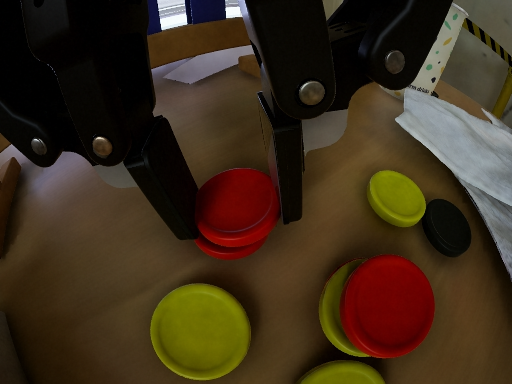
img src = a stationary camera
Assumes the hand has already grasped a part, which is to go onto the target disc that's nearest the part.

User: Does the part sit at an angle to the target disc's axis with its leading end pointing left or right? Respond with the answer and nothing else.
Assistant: right

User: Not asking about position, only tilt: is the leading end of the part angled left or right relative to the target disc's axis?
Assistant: right

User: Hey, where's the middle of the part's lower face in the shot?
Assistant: [238, 208]

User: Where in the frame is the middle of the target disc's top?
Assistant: [229, 216]

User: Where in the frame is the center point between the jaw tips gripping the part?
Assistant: [238, 211]

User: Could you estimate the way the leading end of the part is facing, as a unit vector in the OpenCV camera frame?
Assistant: [0.13, 0.64, 0.75]

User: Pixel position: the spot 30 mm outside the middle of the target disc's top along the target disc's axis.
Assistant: [218, 153]

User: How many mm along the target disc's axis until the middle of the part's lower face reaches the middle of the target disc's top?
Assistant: 4.2 mm

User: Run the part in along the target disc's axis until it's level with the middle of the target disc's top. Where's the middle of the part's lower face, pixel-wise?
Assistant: [238, 215]
